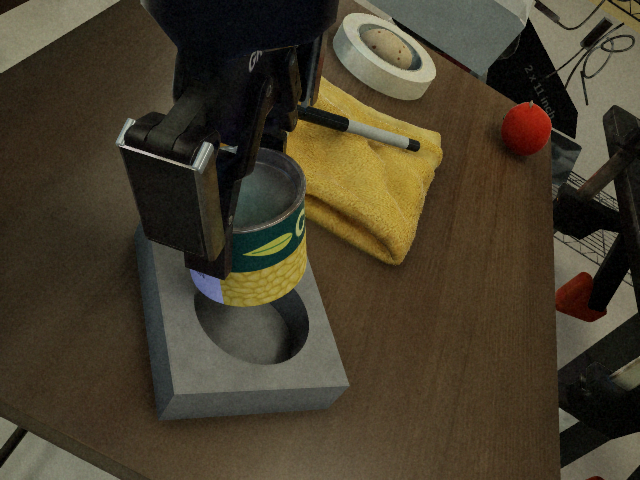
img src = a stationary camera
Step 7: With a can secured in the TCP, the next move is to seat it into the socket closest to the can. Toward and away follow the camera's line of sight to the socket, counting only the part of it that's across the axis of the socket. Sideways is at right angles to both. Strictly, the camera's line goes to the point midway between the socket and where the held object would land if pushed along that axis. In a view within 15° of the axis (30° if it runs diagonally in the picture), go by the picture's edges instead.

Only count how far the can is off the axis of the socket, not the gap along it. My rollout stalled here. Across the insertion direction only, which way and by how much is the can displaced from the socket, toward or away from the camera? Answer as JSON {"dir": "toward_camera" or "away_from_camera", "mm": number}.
{"dir": "away_from_camera", "mm": 14}
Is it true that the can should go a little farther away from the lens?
No
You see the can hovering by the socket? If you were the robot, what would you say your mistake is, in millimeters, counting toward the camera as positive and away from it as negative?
-14 mm
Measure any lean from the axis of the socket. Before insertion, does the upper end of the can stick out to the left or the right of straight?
left
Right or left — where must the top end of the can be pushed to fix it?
It must be pushed to the right.
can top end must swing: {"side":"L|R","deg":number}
{"side":"R","deg":24.9}
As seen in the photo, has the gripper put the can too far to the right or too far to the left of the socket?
It has put it too far to the left.
